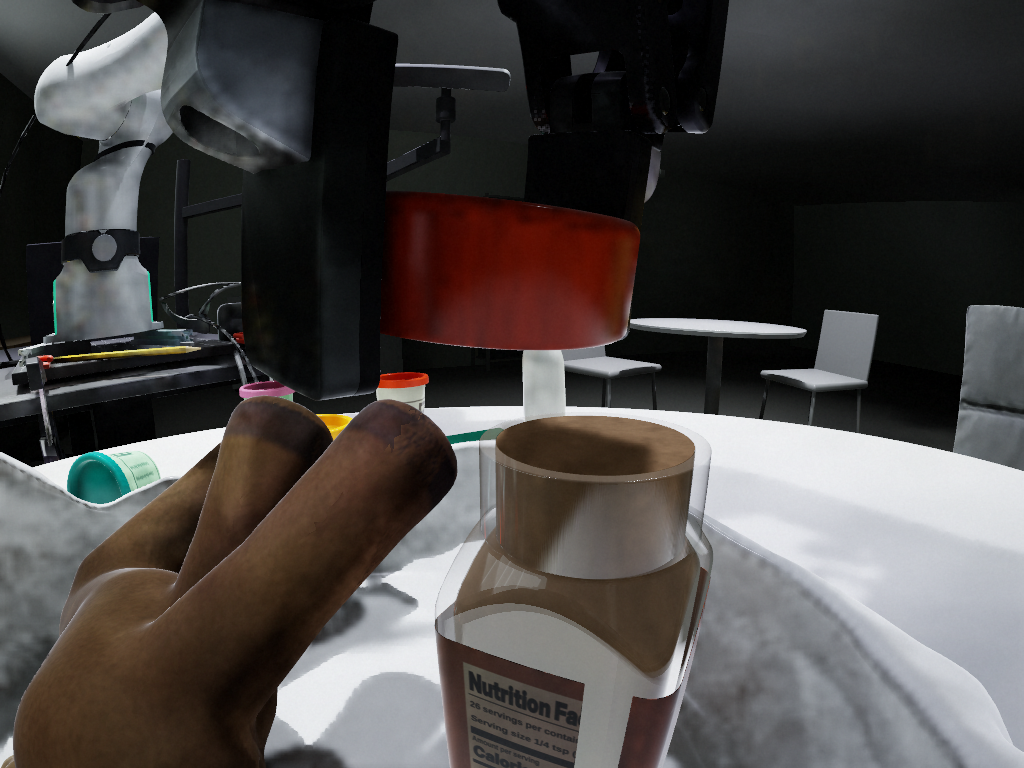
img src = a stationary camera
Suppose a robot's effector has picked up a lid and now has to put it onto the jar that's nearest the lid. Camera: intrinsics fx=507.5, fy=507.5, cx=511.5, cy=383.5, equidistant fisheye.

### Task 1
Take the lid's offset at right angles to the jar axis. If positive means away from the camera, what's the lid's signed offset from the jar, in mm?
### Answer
-6.3 mm
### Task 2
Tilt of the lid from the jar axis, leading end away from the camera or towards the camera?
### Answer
away
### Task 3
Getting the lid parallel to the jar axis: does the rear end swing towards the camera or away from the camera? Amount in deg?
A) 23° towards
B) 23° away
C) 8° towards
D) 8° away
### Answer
D
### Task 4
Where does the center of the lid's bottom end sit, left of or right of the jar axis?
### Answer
left
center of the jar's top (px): [595, 438]
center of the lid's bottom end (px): [473, 308]
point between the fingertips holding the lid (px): [468, 365]
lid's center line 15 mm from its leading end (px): [484, 204]
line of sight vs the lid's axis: 80°
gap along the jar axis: 21.0 mm
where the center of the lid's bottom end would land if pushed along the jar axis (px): [475, 449]
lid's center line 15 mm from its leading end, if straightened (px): [473, 205]
